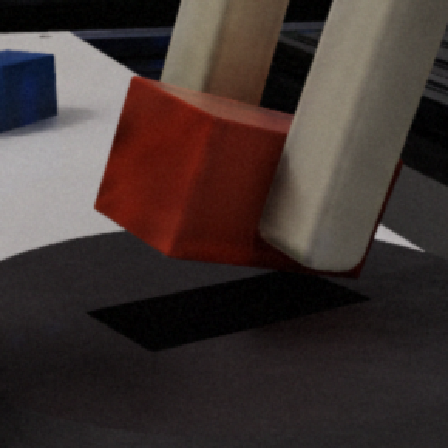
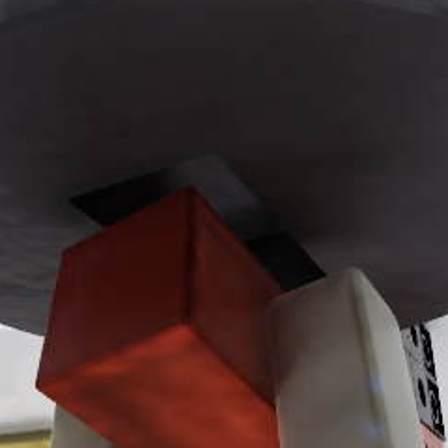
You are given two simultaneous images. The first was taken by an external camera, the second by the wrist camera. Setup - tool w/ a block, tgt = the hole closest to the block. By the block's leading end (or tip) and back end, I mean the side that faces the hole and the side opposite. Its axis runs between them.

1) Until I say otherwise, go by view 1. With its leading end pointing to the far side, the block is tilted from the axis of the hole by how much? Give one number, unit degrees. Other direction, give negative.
-4
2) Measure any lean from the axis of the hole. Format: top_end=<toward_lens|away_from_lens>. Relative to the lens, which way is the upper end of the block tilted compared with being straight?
top_end=away_from_lens
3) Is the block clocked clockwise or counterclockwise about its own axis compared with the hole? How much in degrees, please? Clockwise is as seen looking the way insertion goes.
Counterclockwise, 5°
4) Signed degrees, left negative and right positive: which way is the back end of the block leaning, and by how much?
+18°
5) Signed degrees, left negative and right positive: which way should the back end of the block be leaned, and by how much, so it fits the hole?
-18°
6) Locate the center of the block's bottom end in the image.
(231, 246)
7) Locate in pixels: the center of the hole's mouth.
(231, 305)
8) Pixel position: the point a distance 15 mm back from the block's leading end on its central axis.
(253, 182)
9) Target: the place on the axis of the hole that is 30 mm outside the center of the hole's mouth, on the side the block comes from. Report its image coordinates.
(233, 175)
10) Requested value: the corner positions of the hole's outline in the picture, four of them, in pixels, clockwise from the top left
(84, 312), (297, 266), (373, 299), (151, 352)
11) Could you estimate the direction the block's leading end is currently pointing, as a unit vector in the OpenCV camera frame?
[-0.32, 0.87, 0.38]
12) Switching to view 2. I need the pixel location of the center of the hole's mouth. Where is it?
(218, 249)
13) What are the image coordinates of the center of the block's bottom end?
(218, 315)
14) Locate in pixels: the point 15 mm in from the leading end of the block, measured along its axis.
(218, 380)
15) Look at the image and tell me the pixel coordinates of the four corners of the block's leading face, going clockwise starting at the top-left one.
(58, 248), (192, 181), (354, 371), (236, 410)
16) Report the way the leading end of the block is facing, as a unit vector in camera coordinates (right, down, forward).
[0.04, -0.73, 0.68]
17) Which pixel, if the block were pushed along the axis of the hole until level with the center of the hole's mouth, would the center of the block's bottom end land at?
(216, 249)
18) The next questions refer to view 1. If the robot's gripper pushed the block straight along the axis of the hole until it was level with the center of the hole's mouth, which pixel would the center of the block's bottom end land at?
(231, 305)
